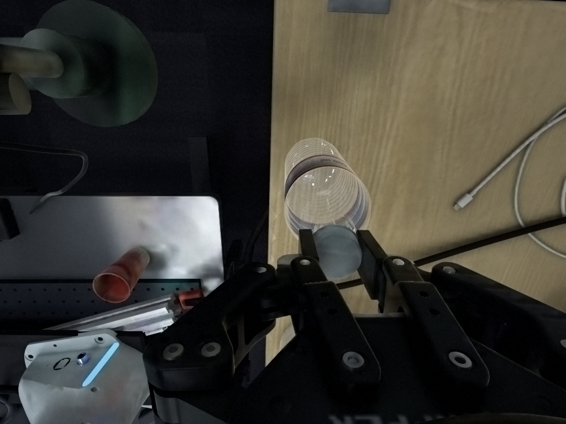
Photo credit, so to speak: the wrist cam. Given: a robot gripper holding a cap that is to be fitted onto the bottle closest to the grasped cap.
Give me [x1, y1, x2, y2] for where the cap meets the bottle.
[270, 190, 370, 290]
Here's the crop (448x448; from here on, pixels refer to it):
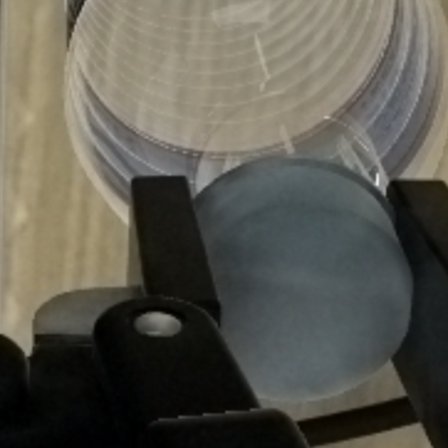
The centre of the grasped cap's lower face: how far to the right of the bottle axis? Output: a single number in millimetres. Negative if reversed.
-3.4
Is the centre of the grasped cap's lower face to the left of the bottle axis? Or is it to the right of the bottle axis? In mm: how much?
Left, 3.4 mm
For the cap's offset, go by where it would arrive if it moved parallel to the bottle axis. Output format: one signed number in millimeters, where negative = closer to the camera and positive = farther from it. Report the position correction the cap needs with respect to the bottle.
2.2
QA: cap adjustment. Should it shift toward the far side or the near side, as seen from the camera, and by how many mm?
Far side, 2.2 mm
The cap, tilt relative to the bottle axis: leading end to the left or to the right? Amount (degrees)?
Left, 1°
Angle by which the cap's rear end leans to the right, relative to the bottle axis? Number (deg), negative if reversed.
1
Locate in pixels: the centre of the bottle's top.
[302, 225]
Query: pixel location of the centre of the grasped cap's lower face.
[285, 258]
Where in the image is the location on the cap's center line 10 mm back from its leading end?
[298, 300]
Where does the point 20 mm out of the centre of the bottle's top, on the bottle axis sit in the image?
[328, 305]
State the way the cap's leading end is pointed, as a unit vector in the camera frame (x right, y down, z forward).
[0.00, -0.39, 0.92]
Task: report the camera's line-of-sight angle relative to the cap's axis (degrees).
31°
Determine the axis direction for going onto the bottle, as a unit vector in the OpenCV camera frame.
[0.01, -0.39, 0.92]
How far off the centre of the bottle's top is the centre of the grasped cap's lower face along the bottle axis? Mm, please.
10.5 mm
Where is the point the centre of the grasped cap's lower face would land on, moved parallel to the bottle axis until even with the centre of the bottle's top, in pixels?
[273, 219]
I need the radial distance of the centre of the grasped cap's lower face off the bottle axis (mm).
4.0 mm
